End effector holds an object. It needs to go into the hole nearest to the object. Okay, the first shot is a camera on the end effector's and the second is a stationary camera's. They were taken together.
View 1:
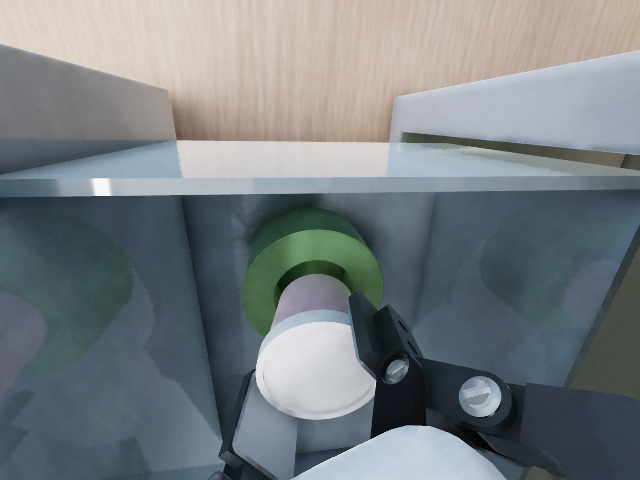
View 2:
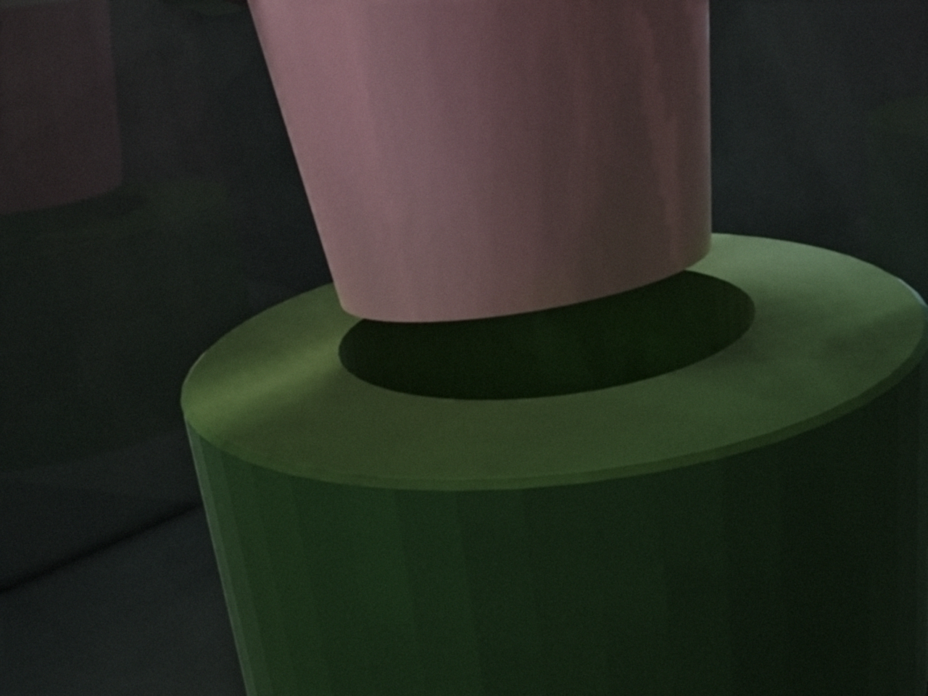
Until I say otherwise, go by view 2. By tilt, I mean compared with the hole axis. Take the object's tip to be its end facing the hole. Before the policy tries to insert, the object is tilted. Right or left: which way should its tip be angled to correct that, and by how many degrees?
Left, 3 degrees

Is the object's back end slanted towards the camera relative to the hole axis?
no

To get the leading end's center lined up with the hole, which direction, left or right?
right

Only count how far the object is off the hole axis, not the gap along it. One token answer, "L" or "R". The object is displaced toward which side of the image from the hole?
L

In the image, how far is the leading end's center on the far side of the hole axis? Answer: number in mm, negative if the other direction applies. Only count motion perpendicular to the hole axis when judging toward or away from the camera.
-1

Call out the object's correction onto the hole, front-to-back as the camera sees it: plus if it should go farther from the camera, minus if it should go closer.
+1 mm
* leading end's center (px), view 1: (316, 306)
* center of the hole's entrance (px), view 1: (315, 296)
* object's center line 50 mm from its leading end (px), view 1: (321, 374)
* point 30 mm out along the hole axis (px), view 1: (321, 329)
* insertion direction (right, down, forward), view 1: [-0.13, -0.38, 0.91]
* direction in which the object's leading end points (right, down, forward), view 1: [-0.05, -0.38, 0.93]
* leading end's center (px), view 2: (523, 269)
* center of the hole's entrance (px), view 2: (542, 320)
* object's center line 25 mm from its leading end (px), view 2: (489, 54)
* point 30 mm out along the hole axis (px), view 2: (515, 69)
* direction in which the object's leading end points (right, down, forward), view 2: [0.17, 0.95, 0.26]
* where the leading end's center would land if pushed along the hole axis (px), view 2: (529, 325)
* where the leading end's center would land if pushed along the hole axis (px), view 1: (314, 299)
